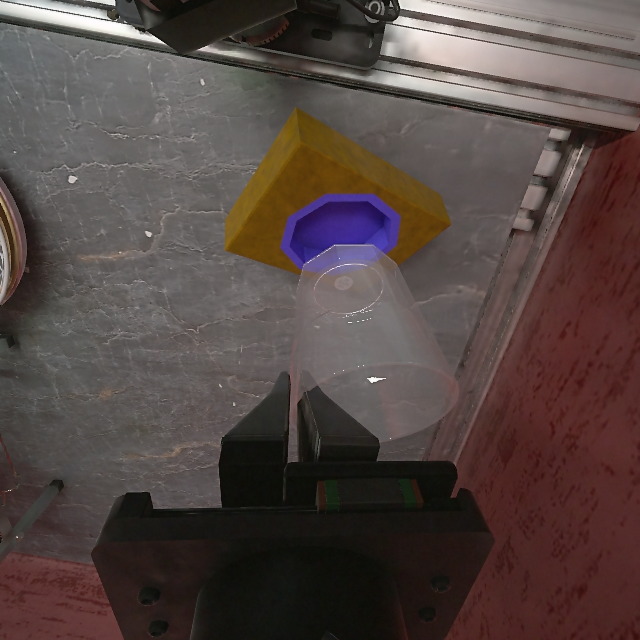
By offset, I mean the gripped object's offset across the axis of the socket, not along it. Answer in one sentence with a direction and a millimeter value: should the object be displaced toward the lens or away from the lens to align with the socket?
It should be displaced 4 mm away from the lens.

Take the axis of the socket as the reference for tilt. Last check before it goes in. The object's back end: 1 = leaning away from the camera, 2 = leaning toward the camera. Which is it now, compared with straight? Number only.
2
